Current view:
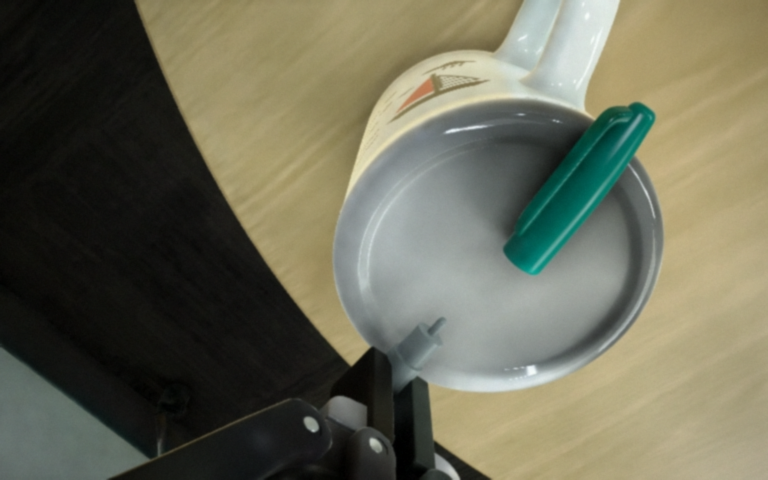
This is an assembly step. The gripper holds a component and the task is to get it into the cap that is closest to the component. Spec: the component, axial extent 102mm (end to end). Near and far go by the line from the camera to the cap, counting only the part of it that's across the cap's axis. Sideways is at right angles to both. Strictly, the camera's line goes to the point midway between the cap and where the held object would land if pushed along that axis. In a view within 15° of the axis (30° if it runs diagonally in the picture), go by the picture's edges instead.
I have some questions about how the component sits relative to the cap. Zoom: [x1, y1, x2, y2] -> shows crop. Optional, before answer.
[330, 190, 560, 420]
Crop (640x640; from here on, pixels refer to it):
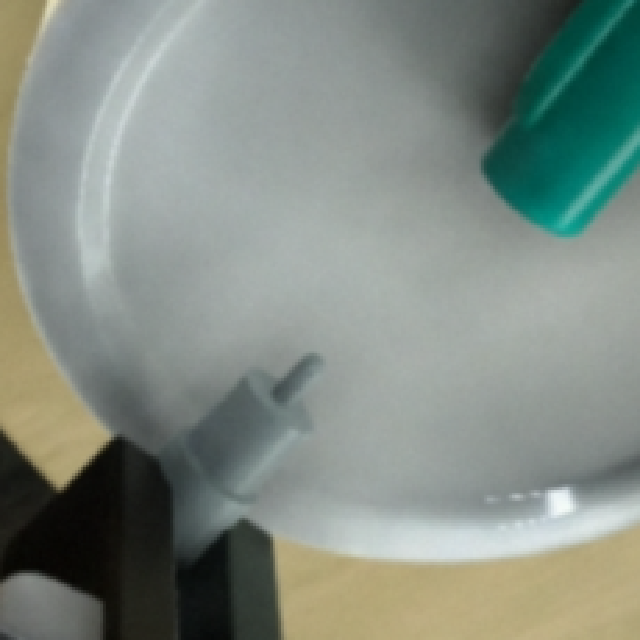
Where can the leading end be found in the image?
[321, 357]
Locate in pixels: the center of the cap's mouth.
[529, 196]
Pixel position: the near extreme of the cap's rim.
[518, 210]
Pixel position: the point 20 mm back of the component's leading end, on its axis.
[199, 486]
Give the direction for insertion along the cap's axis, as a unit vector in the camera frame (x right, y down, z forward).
[0.51, -0.75, -0.42]
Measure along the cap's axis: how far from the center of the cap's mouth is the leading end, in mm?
26.6 mm
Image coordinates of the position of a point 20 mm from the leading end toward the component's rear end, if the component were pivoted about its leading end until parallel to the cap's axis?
[220, 483]
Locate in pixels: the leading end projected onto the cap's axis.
[379, 379]
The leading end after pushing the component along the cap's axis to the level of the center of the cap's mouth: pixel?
[470, 169]
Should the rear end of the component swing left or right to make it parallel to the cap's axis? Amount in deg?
right, 4°
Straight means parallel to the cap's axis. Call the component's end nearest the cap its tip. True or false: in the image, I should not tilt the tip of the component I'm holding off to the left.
False
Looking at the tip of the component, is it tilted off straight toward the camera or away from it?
Away
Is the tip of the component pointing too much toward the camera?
No
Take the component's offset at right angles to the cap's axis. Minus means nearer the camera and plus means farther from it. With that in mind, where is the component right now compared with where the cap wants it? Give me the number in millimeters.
-4.5 mm
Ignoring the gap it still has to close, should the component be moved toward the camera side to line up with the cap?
No
